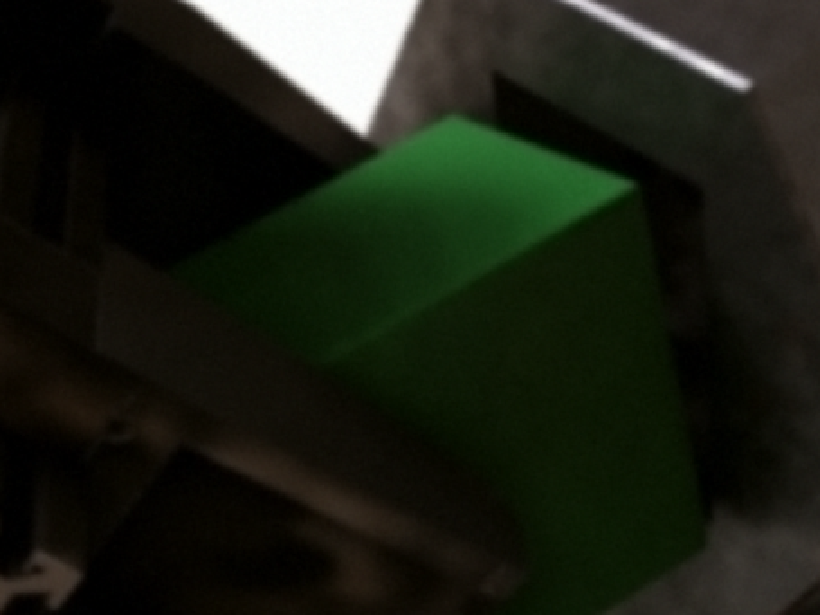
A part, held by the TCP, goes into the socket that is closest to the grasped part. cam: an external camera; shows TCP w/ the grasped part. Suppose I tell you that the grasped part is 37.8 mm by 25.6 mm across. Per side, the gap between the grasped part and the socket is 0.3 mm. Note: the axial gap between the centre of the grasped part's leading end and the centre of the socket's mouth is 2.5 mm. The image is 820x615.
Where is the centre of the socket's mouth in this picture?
[603, 299]
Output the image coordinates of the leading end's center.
[581, 328]
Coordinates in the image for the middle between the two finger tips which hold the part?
[438, 483]
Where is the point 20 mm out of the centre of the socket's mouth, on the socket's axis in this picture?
[429, 405]
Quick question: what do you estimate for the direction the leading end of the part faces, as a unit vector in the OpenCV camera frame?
[0.84, -0.46, 0.29]
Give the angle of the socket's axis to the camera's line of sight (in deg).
60°
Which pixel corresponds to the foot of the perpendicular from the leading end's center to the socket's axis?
[581, 312]
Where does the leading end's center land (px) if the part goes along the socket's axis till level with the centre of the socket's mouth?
[603, 315]
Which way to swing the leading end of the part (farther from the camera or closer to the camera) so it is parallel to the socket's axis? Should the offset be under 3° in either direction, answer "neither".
neither
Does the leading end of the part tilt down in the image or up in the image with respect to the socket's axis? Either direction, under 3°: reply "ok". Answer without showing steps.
ok
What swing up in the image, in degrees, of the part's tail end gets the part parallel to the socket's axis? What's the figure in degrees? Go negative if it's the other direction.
-1
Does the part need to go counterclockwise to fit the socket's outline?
No
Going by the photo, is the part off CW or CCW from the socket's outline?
It's off 11° CCW.
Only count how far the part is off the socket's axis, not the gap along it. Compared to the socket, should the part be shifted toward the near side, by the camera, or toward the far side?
Toward the near side, 1.5 mm.
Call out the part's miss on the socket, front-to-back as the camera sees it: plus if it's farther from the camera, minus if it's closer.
+1.5 mm
